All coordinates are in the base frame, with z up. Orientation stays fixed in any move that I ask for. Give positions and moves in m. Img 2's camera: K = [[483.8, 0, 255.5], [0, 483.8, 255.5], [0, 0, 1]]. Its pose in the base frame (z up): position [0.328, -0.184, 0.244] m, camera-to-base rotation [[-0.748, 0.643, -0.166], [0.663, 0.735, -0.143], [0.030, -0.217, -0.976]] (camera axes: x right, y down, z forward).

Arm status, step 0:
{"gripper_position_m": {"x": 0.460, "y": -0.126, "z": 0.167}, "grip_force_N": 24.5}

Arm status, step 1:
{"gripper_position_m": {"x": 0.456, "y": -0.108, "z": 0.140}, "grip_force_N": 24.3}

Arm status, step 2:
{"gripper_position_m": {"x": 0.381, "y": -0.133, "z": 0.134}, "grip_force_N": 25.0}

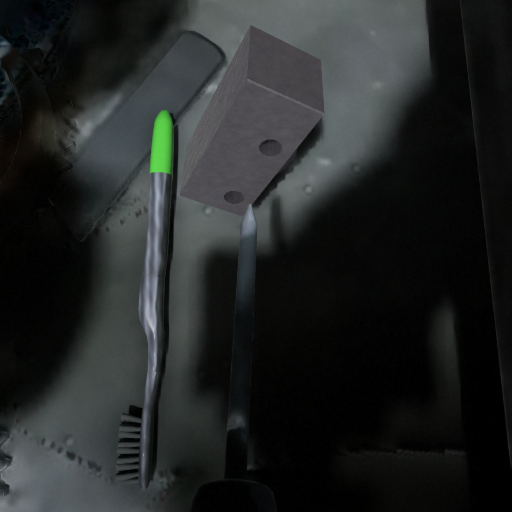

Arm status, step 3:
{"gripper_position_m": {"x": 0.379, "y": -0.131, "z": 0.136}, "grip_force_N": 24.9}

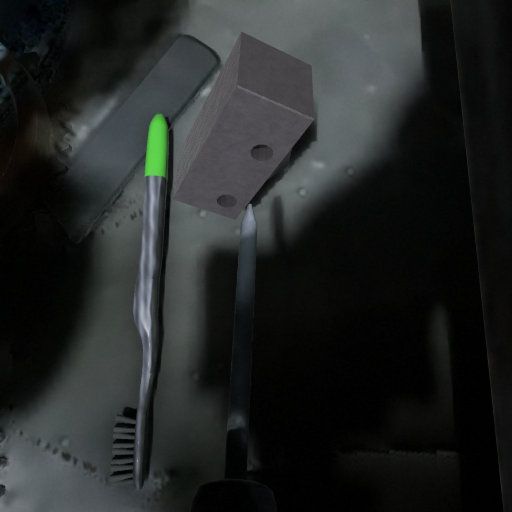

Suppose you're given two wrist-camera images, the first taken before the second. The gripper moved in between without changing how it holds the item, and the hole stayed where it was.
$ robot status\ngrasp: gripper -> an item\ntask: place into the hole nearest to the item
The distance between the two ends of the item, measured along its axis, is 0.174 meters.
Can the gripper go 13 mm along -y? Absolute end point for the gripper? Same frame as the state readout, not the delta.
{"x": 0.379, "y": -0.144, "z": 0.136}
